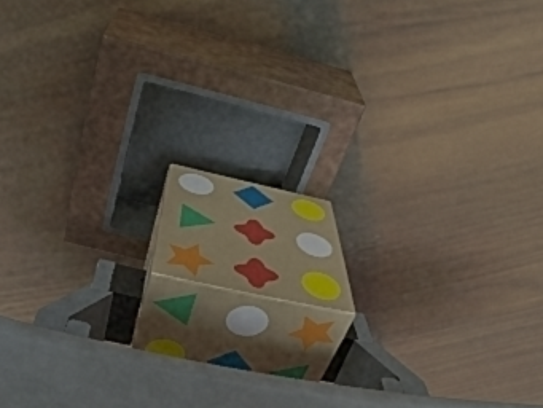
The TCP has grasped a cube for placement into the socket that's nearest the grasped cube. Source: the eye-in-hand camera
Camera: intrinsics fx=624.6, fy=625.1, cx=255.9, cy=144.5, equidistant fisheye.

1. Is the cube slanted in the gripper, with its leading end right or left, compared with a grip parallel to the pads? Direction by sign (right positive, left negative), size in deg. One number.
0
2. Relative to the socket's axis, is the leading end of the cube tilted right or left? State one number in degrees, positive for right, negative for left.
1
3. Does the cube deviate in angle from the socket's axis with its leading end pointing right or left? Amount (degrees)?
right, 1°
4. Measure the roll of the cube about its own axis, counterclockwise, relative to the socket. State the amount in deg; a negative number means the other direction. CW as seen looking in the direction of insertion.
1
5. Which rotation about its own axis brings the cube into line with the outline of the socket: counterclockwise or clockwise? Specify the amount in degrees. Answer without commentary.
clockwise, 1°
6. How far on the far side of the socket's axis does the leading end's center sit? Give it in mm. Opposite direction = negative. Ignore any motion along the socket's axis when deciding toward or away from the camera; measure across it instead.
26
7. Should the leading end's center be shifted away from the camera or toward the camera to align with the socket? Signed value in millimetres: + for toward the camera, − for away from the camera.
26
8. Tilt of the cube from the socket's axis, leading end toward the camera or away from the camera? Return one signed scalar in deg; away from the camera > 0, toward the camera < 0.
1
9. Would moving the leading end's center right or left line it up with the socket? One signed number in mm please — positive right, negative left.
-7
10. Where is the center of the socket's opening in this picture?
(209, 180)
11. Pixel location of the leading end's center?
(230, 246)
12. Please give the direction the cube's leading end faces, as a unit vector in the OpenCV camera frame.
[-0.03, -0.47, 0.88]
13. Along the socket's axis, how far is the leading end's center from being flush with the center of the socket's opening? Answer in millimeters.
2 mm
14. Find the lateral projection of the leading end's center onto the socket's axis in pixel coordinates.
(209, 183)
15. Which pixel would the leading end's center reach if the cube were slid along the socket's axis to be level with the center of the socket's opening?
(230, 243)
